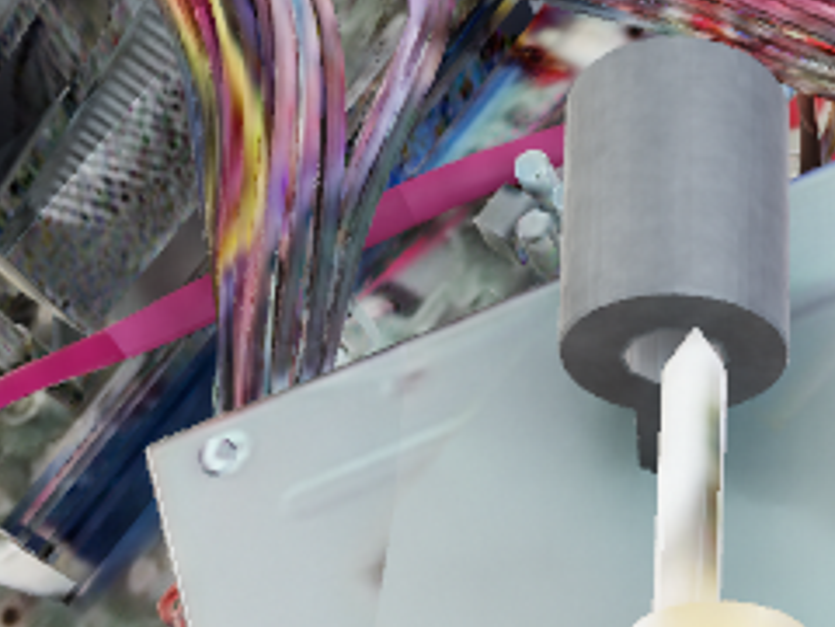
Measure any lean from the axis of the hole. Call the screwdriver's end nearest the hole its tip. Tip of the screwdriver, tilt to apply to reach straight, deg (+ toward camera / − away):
6°
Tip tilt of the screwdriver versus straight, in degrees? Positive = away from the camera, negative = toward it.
+6°
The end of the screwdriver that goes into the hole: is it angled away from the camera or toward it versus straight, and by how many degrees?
Away from the camera, 6°
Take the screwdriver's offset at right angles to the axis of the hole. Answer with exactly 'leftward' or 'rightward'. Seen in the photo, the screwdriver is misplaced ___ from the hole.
rightward
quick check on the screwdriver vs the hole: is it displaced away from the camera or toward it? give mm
toward the camera, 9.2 mm
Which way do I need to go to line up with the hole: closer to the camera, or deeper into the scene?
Deeper into the scene.
